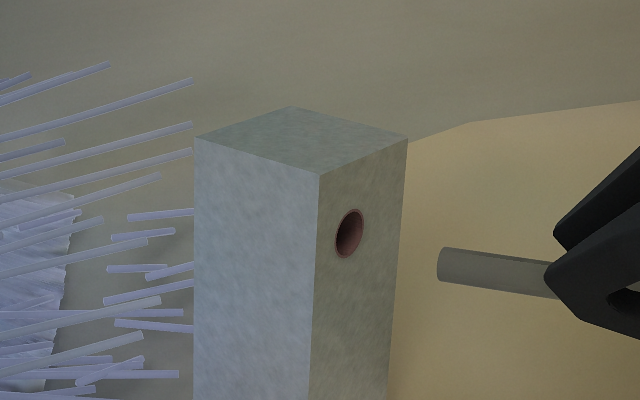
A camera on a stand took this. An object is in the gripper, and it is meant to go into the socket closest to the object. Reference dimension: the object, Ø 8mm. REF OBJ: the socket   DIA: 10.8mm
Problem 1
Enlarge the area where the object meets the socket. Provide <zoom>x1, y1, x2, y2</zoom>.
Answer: <zoom>230, 70, 560, 400</zoom>
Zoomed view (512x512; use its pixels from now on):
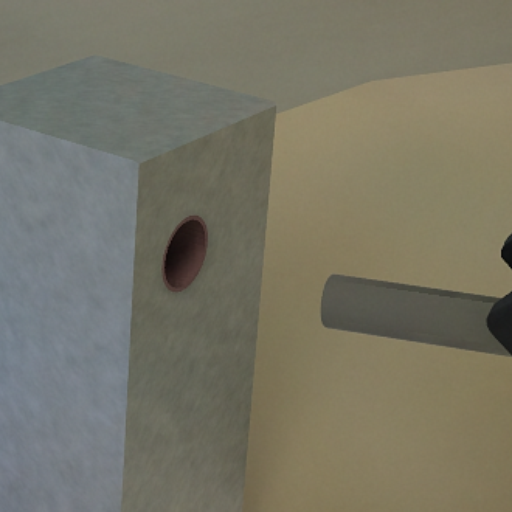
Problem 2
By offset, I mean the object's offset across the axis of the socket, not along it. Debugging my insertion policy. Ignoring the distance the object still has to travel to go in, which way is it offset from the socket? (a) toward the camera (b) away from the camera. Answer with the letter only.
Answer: b
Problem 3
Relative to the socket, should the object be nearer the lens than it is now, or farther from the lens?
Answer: Nearer
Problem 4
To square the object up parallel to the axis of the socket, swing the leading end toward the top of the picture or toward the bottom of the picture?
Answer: Up
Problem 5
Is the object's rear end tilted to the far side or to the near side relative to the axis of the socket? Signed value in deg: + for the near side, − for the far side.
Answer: -9.0
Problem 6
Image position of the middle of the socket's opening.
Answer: (185, 253)
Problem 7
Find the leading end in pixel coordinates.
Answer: (327, 300)
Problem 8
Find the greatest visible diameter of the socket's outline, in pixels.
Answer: 71 px
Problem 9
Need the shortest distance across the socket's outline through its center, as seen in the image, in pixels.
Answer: 36 px
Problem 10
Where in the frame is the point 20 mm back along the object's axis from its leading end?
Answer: (463, 320)
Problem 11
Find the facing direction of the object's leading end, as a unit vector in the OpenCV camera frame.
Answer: [-0.91, -0.12, 0.39]
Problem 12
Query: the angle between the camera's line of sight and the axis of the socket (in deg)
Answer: 59.8°
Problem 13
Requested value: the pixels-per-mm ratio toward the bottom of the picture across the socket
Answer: 6.6
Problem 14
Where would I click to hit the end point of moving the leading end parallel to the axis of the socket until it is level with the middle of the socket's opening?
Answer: (195, 256)
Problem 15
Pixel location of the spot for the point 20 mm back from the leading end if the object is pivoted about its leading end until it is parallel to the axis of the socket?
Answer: (452, 341)
